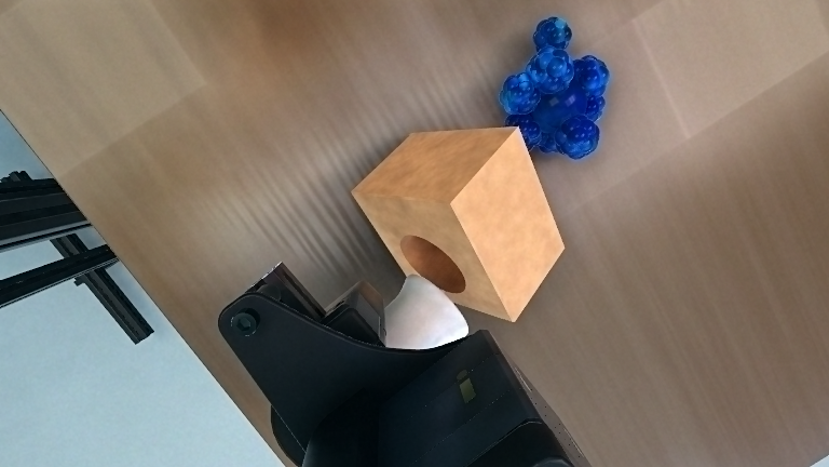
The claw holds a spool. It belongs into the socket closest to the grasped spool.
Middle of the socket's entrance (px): [431, 265]
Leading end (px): [437, 304]
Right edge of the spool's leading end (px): [467, 333]
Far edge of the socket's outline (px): [423, 277]
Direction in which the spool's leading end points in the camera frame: [0.69, -0.63, 0.35]
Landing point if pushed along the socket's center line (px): [453, 283]
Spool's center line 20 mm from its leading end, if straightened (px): [403, 347]
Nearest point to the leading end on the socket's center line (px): [415, 285]
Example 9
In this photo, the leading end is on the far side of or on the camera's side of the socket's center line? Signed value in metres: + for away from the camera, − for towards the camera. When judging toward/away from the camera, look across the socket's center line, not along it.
0.0002
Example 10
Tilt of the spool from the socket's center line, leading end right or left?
Right
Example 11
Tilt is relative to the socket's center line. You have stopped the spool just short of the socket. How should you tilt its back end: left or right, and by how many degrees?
Right, 6°
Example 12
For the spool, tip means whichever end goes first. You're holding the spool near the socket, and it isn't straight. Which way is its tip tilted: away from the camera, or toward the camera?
toward
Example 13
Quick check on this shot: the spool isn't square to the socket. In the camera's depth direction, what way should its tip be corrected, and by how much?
Away from the camera, 4°
